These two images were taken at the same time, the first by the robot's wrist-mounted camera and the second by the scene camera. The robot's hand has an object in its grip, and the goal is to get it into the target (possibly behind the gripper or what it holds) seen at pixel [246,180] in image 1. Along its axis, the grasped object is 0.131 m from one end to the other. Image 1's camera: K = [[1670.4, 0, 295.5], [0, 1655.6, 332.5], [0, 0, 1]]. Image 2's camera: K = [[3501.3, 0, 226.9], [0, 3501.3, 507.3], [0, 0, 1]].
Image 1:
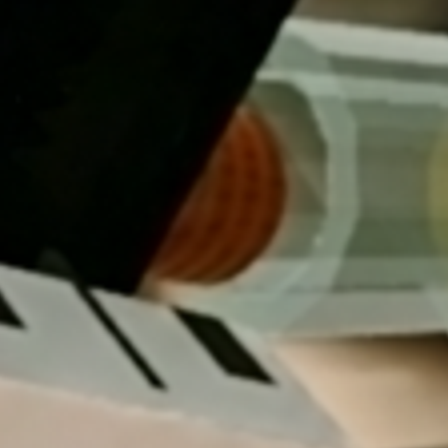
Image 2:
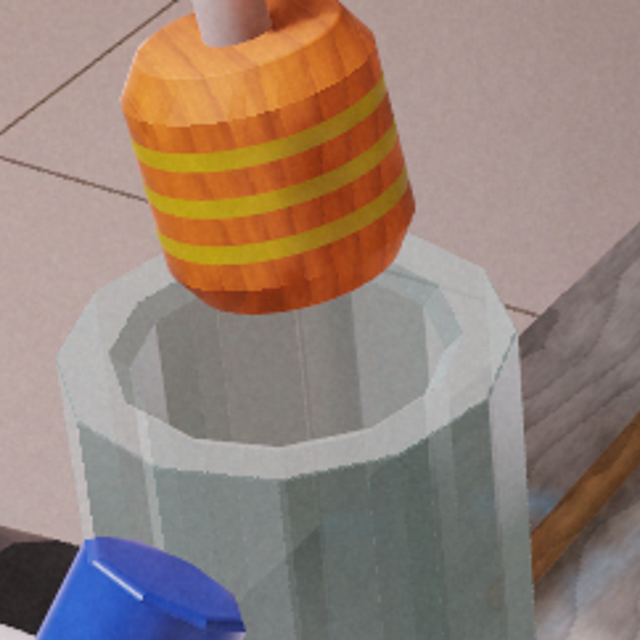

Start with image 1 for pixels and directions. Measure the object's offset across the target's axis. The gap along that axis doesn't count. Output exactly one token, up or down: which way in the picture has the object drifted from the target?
down

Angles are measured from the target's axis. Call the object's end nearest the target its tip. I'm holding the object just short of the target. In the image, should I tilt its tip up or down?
Up

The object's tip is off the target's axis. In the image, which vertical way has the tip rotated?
Down

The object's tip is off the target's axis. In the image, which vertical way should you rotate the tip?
Up

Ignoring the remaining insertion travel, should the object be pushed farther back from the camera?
Yes.

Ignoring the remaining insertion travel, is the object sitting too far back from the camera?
No.

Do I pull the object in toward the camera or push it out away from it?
Push it out away from the camera, 3.6 mm.

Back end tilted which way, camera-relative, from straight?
Toward the camera.

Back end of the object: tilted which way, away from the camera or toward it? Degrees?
Toward the camera, 10°

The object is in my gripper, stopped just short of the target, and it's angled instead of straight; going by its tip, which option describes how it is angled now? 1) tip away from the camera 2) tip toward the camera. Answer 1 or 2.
1
